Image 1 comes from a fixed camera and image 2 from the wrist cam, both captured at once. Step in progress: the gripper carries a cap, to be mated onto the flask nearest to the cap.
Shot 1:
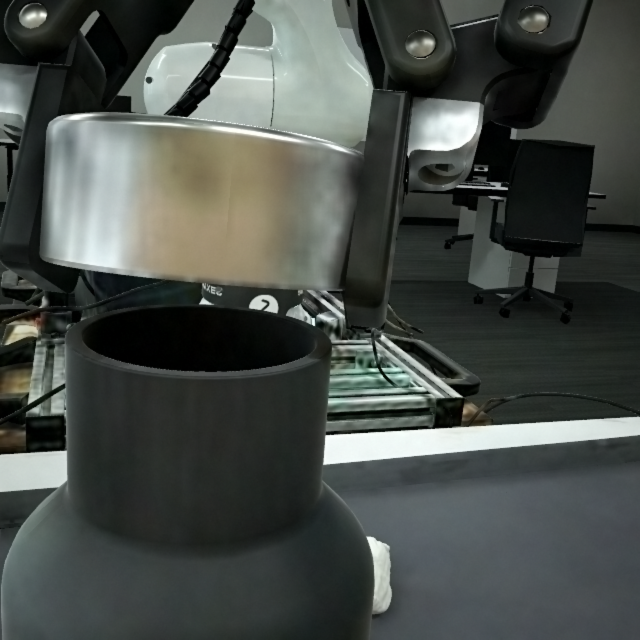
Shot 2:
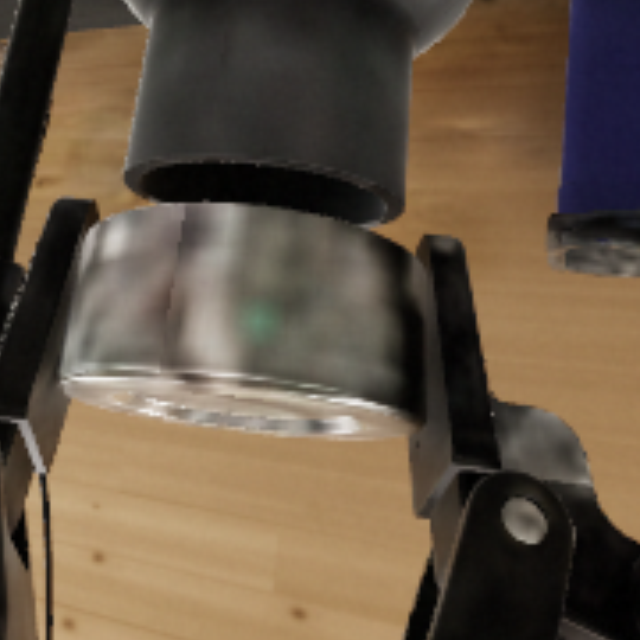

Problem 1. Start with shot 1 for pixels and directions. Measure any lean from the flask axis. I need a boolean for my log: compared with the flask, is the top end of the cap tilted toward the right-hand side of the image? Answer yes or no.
yes
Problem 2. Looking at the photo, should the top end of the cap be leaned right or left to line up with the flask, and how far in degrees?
Left, 3°
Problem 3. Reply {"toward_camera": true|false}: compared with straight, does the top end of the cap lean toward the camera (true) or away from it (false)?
{"toward_camera": false}
